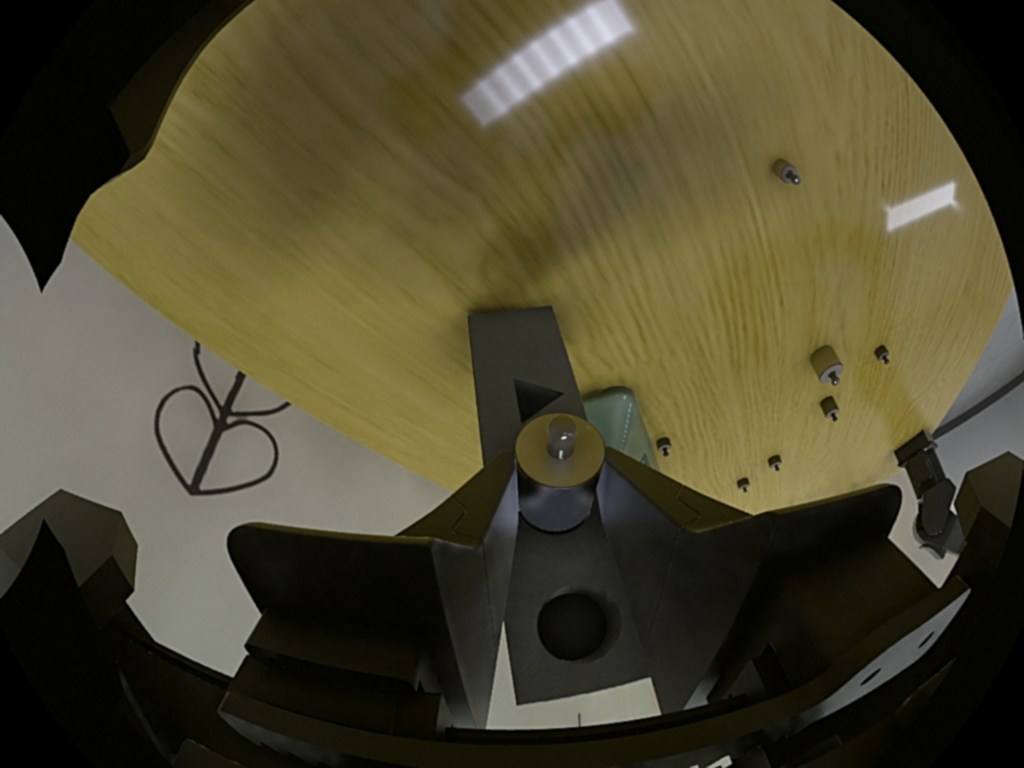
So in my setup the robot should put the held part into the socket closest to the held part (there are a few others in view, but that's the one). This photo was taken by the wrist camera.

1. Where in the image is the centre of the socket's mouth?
(554, 498)

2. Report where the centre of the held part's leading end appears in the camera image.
(554, 496)

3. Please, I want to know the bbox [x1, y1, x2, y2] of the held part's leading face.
[517, 465, 592, 531]

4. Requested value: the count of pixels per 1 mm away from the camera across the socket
2.8

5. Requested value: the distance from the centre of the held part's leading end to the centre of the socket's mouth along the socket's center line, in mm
8

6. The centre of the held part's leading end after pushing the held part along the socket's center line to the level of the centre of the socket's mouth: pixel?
(553, 505)

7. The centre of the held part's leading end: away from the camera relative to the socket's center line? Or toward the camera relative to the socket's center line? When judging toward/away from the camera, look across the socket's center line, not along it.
Toward

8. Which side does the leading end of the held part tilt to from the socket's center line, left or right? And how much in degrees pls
1° right

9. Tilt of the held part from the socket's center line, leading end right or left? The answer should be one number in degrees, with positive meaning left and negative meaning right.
-1

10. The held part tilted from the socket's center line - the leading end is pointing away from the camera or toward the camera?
Toward
